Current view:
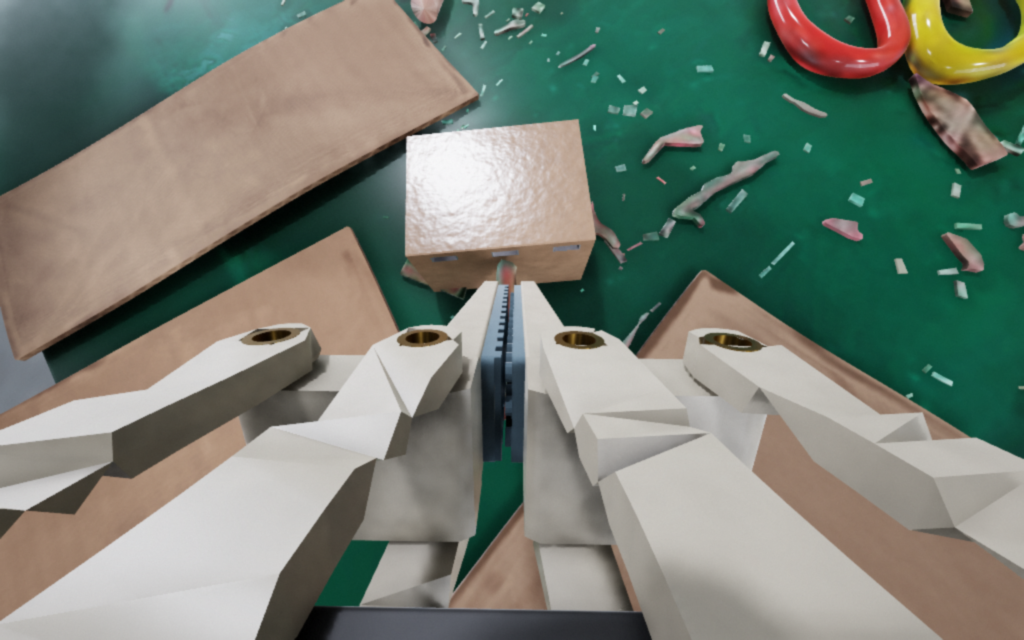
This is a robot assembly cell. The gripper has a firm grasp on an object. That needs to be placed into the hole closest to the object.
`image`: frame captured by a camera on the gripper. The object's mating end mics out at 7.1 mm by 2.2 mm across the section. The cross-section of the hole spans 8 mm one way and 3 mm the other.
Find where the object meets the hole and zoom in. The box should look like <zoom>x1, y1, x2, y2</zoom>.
<zoom>440, 210, 540, 310</zoom>
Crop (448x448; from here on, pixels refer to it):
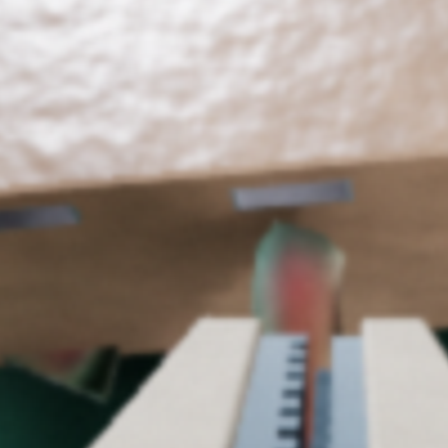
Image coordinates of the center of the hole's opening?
[292, 195]
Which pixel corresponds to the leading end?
[293, 225]
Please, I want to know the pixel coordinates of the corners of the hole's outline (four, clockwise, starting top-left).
[236, 190], [345, 181], [346, 199], [240, 208]
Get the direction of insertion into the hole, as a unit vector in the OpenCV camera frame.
[-0.07, -0.96, 0.27]
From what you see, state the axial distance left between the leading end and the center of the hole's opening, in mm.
1.5 mm
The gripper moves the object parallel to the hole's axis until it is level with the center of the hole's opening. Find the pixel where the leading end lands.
[292, 207]
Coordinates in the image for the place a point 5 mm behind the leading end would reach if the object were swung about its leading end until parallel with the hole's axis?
[298, 287]
